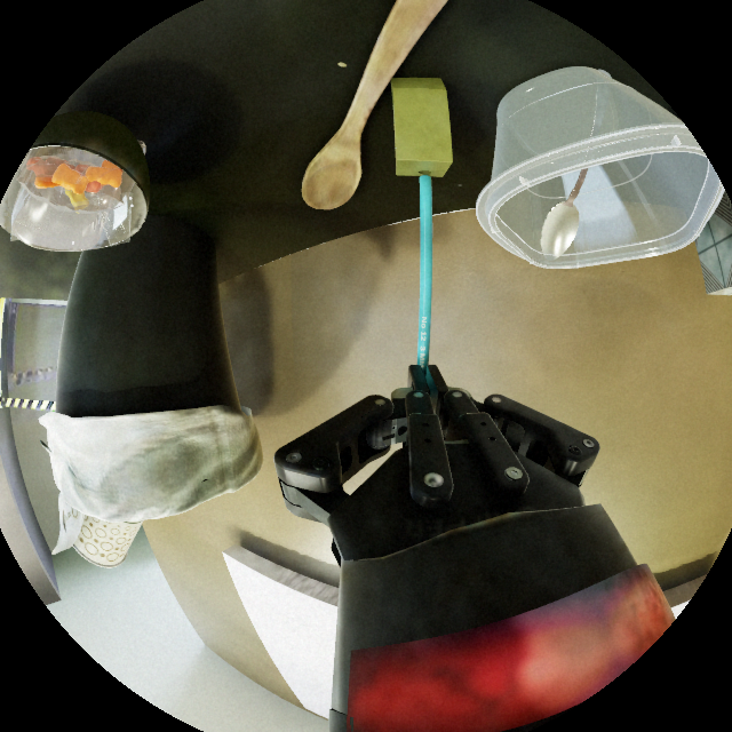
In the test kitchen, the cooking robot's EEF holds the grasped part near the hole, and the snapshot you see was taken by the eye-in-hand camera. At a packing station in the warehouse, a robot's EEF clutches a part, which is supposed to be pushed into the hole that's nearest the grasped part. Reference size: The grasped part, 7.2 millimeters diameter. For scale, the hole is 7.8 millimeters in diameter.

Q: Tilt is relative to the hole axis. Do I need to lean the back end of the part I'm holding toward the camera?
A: No.
